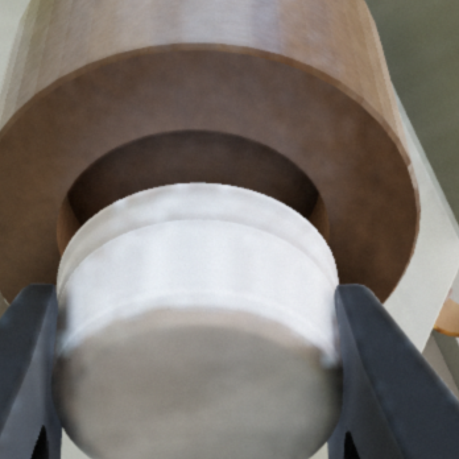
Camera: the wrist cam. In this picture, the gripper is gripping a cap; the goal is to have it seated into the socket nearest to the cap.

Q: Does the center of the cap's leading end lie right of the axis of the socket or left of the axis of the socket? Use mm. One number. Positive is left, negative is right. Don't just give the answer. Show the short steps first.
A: Leading end at (195, 289), socket at (191, 240)
Gap along the axis ≈ 8.0 mm
Pushed straight in, it lands at (195, 242)
Its miss has a component of 4.4 px right
Scale that way ≈ 8.44 px/mm
Offset = 4.4 / 8.44 = 0.5 mm
=> -0.5

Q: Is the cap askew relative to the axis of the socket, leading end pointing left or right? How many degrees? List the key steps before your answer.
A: Leading end at (195, 289)
10 mm back along its center line: (196, 355)
If it were straight, that would be at (195, 355)
The difference has a component of 0.5 px right
At about 9.5 px/mm, that's 0.5 / 9.5 = 0.1 mm
Its rear end leans asin(0.1 / 10) = 1° that way, so its leading end points left
=> 1° left

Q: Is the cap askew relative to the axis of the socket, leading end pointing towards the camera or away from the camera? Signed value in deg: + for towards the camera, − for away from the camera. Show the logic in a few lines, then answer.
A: If it were straight, the cap would be seen about 44° from end-on
It's seen about 44° from end-on
Its rear end leans 44 - 44 = 0°
=> 0

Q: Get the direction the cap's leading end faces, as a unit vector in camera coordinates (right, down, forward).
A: [0.07, -0.68, 0.73]

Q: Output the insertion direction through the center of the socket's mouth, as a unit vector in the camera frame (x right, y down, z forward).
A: [0.08, -0.68, 0.73]
